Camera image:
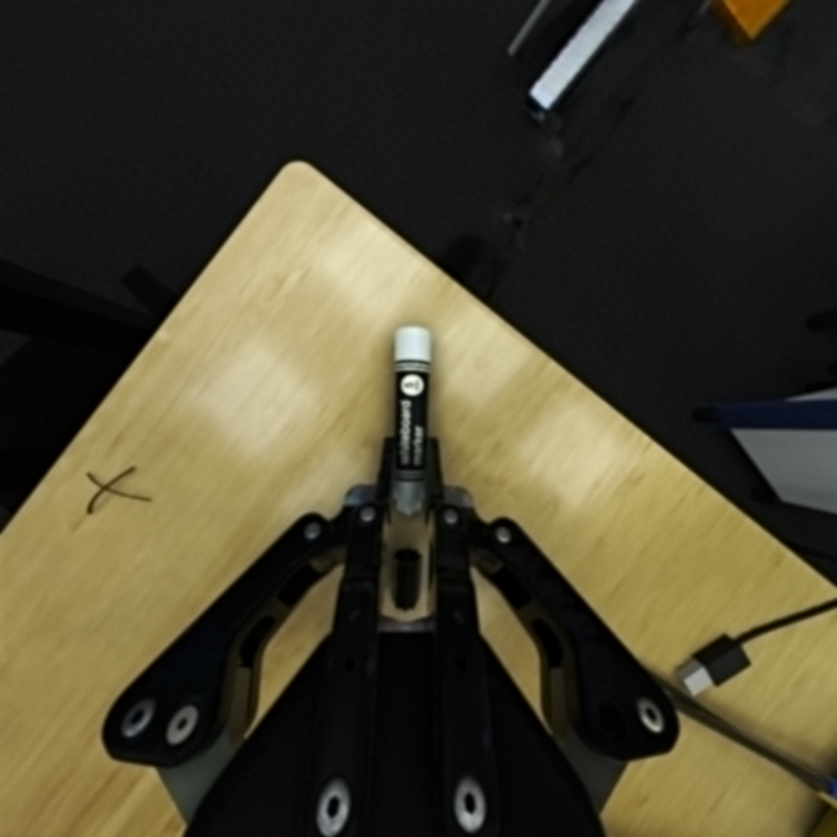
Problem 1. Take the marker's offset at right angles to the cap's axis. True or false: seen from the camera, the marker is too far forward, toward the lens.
True
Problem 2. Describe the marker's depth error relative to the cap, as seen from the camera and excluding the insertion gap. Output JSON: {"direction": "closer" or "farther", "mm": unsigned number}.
{"direction": "closer", "mm": 2}
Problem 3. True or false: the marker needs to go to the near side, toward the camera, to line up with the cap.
False
